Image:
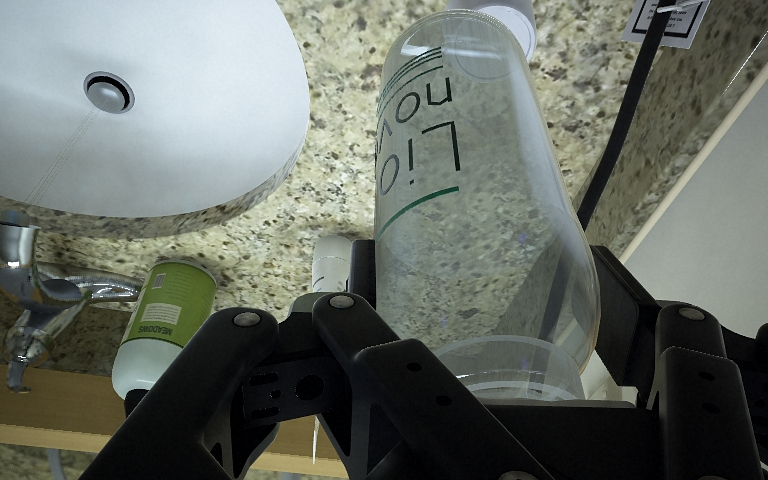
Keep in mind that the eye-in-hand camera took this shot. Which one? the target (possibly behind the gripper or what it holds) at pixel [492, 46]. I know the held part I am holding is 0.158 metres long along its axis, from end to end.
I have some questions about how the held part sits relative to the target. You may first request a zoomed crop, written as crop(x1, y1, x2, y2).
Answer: crop(260, 0, 610, 350)
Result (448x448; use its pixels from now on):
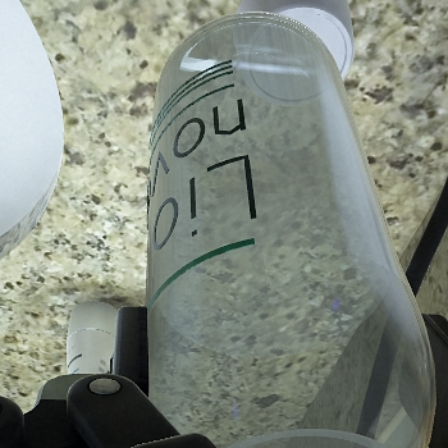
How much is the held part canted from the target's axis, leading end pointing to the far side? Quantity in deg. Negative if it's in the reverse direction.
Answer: -1
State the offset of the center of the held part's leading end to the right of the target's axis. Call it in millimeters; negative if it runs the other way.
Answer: -17
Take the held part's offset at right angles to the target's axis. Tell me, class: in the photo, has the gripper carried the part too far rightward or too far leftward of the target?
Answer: It has carried it too far leftward.
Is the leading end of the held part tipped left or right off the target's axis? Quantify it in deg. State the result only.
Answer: Left, 1 deg
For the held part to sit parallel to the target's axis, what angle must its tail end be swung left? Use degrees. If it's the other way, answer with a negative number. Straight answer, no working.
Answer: 1
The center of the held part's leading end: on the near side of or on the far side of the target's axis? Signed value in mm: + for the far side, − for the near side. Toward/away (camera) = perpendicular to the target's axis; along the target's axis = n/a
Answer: 6
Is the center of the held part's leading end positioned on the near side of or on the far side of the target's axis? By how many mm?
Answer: Far side, 6 mm
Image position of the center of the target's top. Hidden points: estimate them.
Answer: [297, 59]
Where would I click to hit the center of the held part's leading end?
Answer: [246, 94]
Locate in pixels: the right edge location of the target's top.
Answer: [354, 47]
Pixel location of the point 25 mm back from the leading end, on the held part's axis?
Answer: [252, 143]
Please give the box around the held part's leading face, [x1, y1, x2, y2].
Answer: [157, 8, 336, 166]
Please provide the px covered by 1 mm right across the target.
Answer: 3.4
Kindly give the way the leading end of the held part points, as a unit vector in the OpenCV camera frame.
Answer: [0.00, -0.74, 0.67]
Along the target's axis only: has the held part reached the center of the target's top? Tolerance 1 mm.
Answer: No
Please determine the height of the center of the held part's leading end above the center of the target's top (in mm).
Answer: 4 mm
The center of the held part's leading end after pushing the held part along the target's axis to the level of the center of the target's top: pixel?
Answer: [245, 88]
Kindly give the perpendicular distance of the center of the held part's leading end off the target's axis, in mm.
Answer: 18 mm
